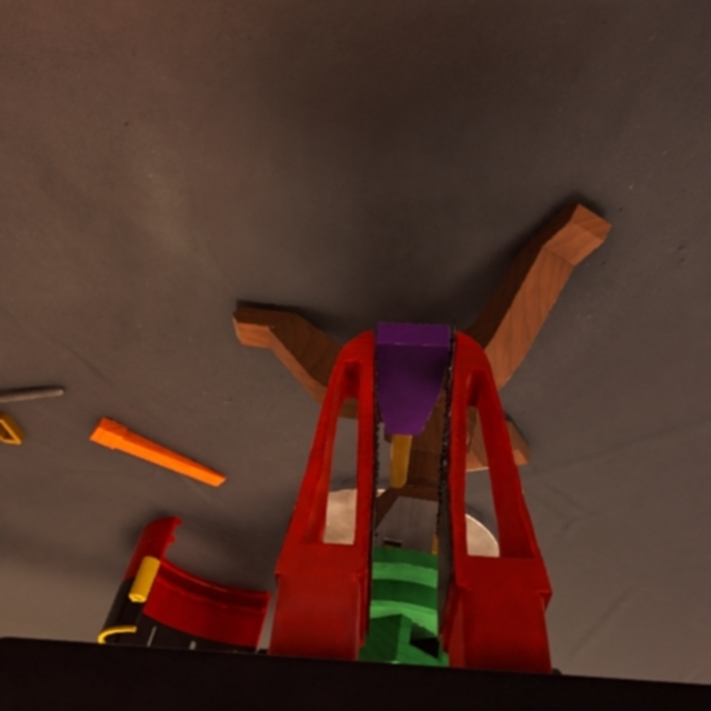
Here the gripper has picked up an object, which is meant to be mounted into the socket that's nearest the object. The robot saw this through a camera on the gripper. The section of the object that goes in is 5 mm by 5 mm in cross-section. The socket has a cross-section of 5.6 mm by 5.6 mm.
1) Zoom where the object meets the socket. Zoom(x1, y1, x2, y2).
zoom(320, 390, 540, 610)
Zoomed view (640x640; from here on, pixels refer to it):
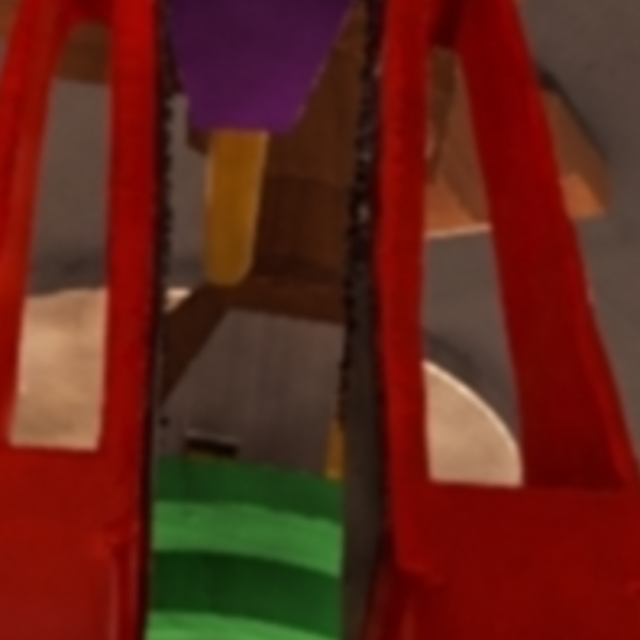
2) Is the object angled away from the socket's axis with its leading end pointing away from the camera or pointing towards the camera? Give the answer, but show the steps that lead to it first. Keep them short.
Leading end at (224, 266)
30 mm back along its center line: (239, 125)
If it were straight, that would be at (235, 106)
The difference has a component of 17.7 px towards the camera
At about 8.98 px/mm, that's 17.7 / 8.98 = 2.0 mm
Its back end leans asin(2.0 / 30) = 4° that way, so its leading end points away from the camera
Final answer: away
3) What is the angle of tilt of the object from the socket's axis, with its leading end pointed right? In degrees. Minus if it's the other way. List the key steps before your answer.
Leading end at (224, 266)
30 mm back along its center line: (239, 125)
If it were straight, that would be at (235, 106)
The difference has a component of 5.5 px right
At about 10.75 px/mm, that's 5.5 / 10.75 = 0.5 mm
Its back end leans asin(0.5 / 30) = 1° that way, so its leading end points left
Final answer: -1
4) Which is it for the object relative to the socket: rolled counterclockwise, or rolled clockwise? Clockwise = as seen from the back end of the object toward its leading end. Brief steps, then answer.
Across its leading end, its midline runs from (205, 265) to (242, 266)
Matched to the socket, that would run from (206, 262) to (242, 269)
So it's rolled about 7° counterclockwise
Final answer: counterclockwise
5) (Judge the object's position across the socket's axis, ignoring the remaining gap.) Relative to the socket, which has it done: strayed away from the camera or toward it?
away
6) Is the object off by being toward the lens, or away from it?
Away from the lens, 8.0 mm.
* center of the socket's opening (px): (209, 461)
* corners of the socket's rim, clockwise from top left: (188, 433), (238, 442), (231, 490), (180, 481)
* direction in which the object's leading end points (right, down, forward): [0.00, 0.58, 0.81]
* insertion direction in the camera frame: [0.01, 0.64, 0.77]
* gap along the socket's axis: 30.9 mm
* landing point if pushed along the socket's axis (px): (215, 397)
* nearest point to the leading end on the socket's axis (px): (218, 335)
